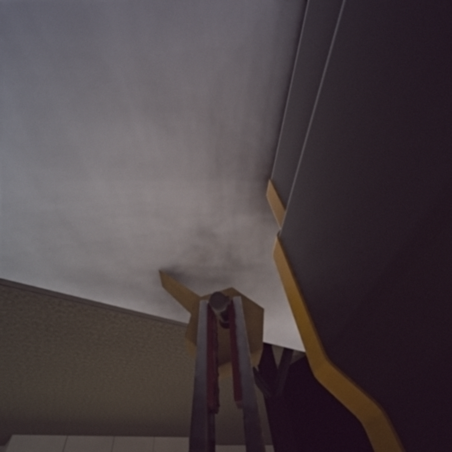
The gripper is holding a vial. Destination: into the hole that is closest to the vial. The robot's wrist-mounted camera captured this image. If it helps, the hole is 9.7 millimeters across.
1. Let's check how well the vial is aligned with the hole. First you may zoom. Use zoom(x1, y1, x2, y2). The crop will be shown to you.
zoom(170, 260, 270, 360)
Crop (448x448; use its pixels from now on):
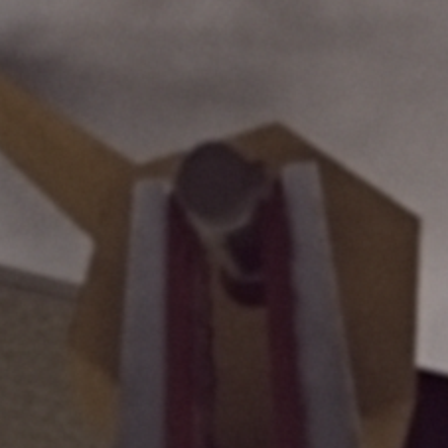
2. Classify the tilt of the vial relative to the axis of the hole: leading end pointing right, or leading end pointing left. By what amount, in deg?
Right, 5°
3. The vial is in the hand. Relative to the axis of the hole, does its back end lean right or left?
Left
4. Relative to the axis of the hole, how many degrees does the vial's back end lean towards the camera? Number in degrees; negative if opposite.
23
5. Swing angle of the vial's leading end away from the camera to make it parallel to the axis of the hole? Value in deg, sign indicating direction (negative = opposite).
-23
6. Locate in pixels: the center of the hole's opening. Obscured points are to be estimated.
[253, 274]
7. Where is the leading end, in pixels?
[250, 247]
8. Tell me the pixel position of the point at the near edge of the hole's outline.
[251, 307]
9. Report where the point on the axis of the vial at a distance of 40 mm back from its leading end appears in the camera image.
[219, 191]
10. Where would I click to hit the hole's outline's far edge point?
[255, 243]
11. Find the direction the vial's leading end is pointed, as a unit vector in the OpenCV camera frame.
[0.08, 0.46, 0.88]
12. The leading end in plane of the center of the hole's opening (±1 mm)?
No
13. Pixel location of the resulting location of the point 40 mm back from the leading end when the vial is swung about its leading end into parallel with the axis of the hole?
[261, 60]
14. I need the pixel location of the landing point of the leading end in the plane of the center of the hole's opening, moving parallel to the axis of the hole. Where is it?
[248, 277]
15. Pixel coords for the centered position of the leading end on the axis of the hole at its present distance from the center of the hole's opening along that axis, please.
[255, 244]
